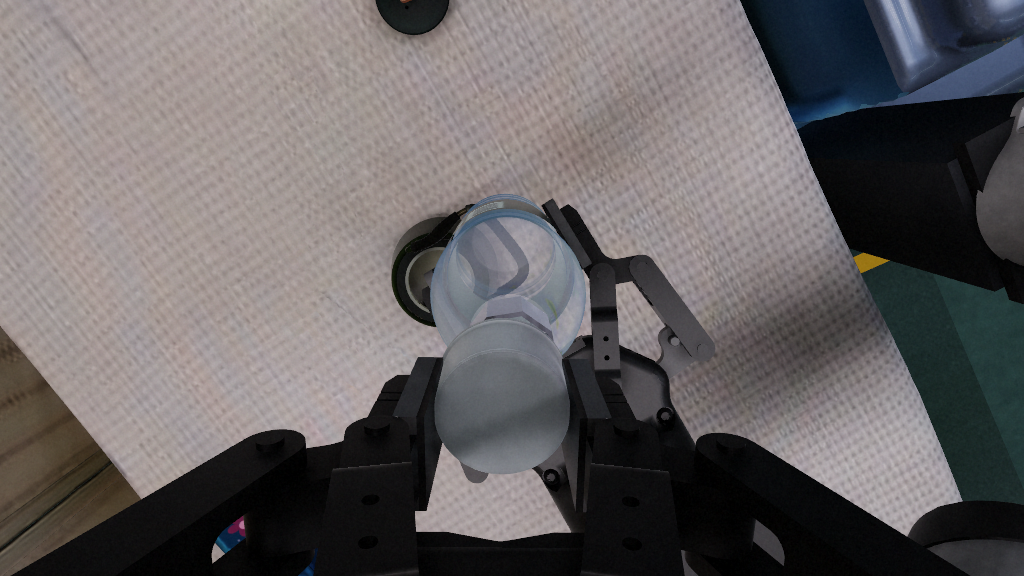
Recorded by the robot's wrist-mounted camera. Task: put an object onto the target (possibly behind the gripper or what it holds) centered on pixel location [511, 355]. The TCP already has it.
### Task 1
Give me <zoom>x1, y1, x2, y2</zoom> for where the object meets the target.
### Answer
<zoom>400, 270, 600, 470</zoom>
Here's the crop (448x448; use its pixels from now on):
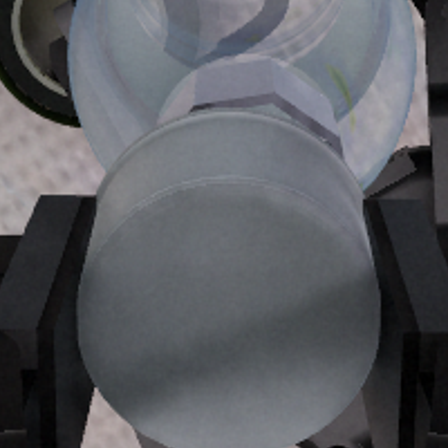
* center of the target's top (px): x=249, y=192
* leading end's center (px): x=229, y=242
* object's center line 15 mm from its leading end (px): x=229, y=298
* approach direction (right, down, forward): [-0.02, -0.24, 0.97]
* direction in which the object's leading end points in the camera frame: [-0.01, -0.25, 0.97]
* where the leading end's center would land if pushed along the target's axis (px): x=229, y=203
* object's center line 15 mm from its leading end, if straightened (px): x=229, y=296
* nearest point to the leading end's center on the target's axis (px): x=251, y=230

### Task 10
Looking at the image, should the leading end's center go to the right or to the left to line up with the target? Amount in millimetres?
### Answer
right, 3 mm

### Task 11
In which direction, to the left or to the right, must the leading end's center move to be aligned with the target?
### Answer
right

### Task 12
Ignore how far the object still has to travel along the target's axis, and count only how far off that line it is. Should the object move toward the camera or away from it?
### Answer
toward

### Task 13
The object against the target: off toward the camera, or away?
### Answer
away
